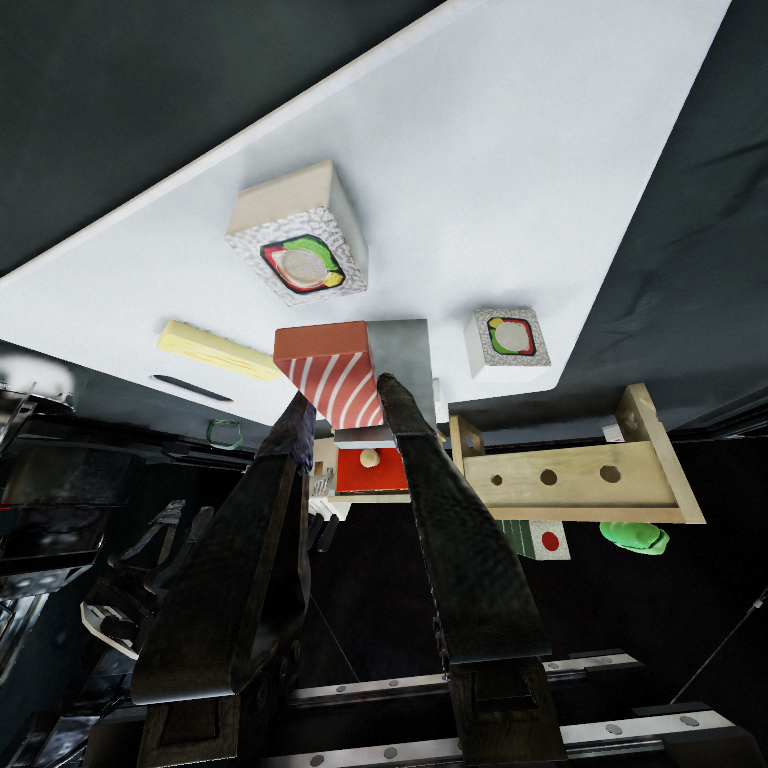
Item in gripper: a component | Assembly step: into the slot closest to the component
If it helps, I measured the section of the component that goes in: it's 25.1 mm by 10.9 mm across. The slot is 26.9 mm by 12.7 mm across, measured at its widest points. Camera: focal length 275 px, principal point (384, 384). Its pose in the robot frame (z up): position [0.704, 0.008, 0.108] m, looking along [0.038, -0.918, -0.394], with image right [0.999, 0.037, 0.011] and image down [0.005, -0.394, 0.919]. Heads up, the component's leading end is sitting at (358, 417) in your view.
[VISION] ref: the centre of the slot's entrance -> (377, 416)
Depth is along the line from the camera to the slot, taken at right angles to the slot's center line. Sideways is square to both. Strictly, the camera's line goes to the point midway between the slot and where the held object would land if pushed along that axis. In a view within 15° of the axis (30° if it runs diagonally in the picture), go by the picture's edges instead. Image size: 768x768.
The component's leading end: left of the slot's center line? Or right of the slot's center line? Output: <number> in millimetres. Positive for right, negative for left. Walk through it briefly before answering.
Leading end at (358, 417), slot at (377, 416)
Gap along the axis ≈ 2.1 mm
Pushed straight in, it lands at (359, 418)
Its miss has a component of 17.1 px left
Scale that way ≈ 1.92 px/mm
Offset = 17.1 / 1.92 = 8.9 mm
Final answer: -8.9
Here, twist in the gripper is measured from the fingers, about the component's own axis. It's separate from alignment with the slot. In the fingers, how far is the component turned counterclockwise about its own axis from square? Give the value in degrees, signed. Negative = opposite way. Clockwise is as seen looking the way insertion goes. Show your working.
Across its leading end, its midline runs from (334, 419) to (382, 414)
Square in the fingers, that would run from (334, 419) to (382, 414)
So it's rolled about 0°
Final answer: 0
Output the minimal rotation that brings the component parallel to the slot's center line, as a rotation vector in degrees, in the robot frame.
[0, 0, 1]
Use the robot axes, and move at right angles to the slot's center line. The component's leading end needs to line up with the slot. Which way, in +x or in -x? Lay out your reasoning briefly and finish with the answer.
Move right ≈ 8.9 mm, along [0.93, 0.09, -0.37]
Move away from the camera ≈ -2.7 mm, along [-0.37, -0.04, -0.93]
x: 8.9 × 0.93 + -2.7 × -0.37 = 9.3 mm
Final answer: +x
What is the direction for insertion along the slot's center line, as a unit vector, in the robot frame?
[0.10, -1.00, 0.00]
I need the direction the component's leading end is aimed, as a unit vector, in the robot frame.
[0.09, -1.00, -0.01]
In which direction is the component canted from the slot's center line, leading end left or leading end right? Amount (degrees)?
0 degrees
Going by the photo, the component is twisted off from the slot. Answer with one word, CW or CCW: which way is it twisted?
CCW
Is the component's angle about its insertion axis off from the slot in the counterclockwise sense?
Yes.
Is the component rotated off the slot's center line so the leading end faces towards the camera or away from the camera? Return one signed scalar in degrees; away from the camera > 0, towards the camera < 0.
+1
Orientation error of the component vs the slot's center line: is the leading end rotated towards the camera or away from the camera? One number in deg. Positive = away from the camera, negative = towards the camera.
+1
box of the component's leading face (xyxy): [334, 404, 383, 430]
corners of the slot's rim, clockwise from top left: (352, 405), (402, 404), (403, 427), (351, 429)
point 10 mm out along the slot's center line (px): (375, 410)
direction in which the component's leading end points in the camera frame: [0.05, 0.39, 0.92]
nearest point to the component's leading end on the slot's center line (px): (376, 415)
